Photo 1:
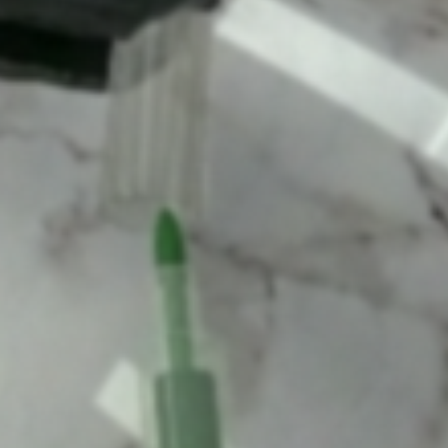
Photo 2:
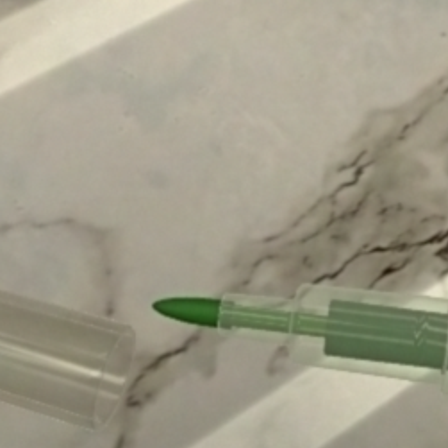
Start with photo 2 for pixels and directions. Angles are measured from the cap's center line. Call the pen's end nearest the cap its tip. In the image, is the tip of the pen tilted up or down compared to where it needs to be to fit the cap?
down

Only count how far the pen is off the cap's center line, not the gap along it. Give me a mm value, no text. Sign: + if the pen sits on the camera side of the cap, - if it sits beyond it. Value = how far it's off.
5.1

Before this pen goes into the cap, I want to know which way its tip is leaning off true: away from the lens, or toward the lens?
Toward the lens

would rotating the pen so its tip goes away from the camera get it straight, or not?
yes

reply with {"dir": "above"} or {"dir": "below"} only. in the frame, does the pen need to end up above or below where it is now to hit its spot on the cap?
{"dir": "below"}

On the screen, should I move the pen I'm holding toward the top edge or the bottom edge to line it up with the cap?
bottom

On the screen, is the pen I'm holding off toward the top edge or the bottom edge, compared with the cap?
top
